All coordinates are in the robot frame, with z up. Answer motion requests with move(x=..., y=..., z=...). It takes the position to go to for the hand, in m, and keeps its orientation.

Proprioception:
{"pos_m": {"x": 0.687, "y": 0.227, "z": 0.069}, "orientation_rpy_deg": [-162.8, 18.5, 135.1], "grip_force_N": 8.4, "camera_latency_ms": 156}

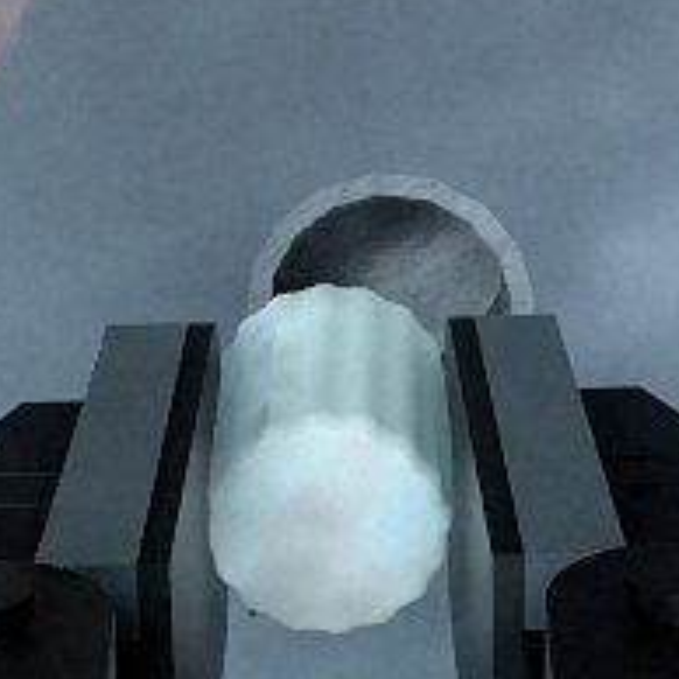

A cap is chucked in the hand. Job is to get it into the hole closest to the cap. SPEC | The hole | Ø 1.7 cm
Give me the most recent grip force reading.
8.4 N
